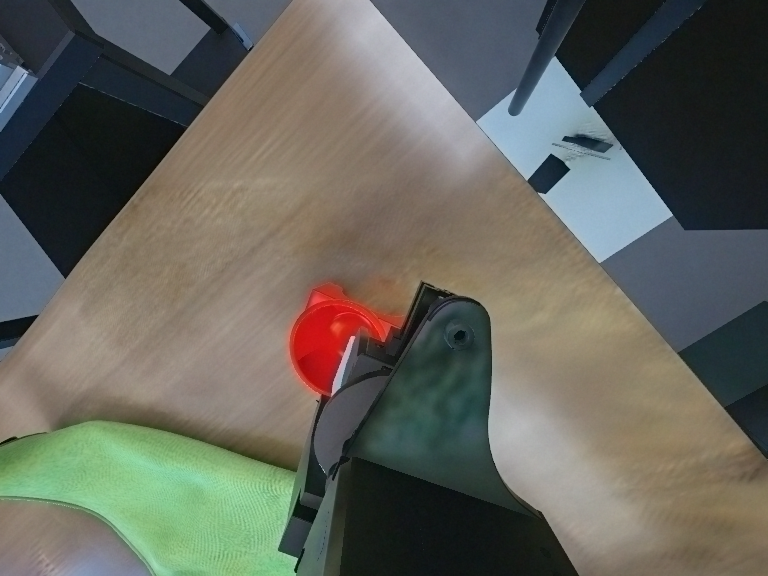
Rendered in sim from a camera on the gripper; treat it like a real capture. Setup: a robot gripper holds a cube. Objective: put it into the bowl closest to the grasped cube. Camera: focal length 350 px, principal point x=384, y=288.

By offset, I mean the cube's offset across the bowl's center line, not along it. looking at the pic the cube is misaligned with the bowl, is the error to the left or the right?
to the right
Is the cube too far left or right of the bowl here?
right
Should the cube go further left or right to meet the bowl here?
left
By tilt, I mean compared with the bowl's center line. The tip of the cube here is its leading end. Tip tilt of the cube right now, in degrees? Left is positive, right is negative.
+16°
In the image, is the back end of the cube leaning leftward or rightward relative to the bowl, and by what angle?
Rightward, 16°
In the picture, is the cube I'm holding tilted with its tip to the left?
Yes
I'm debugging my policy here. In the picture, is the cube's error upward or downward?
Downward
